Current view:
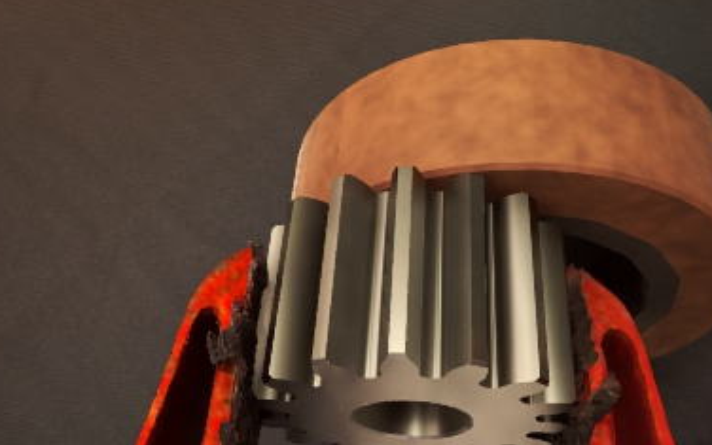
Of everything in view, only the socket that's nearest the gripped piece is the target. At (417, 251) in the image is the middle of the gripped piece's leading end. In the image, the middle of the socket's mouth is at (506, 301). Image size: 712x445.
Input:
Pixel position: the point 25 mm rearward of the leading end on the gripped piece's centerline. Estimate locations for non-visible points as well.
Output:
(411, 419)

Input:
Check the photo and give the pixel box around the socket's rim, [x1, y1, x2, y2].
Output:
[372, 230, 648, 353]

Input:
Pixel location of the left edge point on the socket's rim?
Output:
(371, 298)

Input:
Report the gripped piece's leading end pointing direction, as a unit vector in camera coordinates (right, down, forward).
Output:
[0.04, -0.84, 0.54]

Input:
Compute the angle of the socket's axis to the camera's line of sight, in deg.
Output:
64 degrees

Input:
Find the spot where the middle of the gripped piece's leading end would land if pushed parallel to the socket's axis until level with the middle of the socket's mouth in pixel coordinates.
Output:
(417, 248)

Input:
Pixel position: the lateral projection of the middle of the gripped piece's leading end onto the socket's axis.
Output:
(506, 304)

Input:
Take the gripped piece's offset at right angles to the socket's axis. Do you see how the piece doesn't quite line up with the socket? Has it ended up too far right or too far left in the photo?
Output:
It's ended up too far left.

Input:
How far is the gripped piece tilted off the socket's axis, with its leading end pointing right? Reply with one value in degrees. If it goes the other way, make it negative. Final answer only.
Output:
-1

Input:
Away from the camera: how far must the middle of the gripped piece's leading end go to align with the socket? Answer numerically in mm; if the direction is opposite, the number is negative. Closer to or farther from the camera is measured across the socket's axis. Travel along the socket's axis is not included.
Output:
+17.0

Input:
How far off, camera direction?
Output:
17.0 mm too close to the camera.

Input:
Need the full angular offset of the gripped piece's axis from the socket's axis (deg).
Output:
1 degree

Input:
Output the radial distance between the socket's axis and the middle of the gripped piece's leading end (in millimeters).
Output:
21.9 mm
